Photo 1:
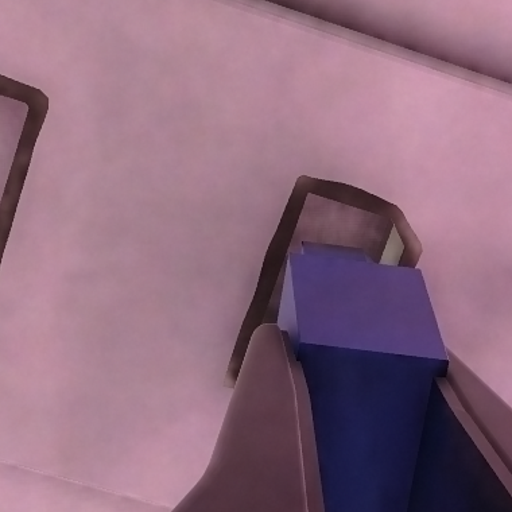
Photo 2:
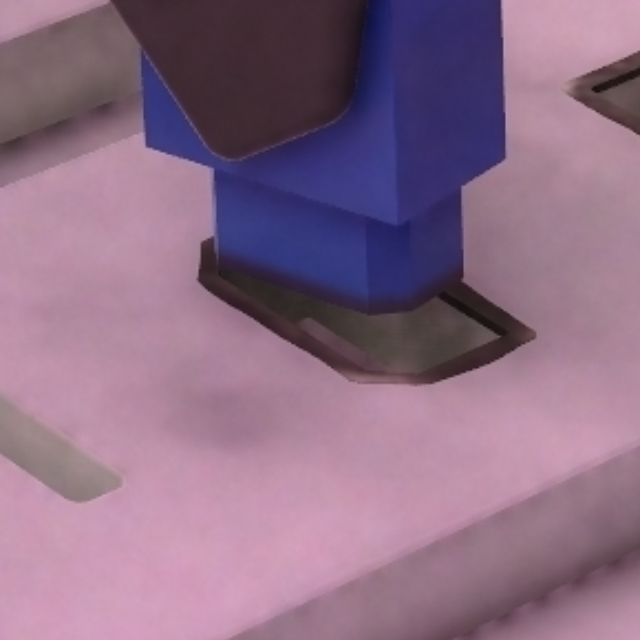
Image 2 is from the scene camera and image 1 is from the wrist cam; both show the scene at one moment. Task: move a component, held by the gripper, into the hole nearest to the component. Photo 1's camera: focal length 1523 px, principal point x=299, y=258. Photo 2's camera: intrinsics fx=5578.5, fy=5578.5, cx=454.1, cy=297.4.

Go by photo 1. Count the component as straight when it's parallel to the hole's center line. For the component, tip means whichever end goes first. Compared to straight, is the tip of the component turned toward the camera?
Yes

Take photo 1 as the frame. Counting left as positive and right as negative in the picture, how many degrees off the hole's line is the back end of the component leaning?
3.3°

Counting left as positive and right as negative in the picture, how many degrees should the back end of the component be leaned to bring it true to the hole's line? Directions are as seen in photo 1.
-3.3°

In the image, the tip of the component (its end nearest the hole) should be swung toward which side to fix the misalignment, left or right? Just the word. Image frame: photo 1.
left

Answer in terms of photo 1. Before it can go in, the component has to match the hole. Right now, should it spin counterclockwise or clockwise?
clockwise

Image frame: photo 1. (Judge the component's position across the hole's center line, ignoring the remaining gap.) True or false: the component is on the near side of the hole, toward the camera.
False
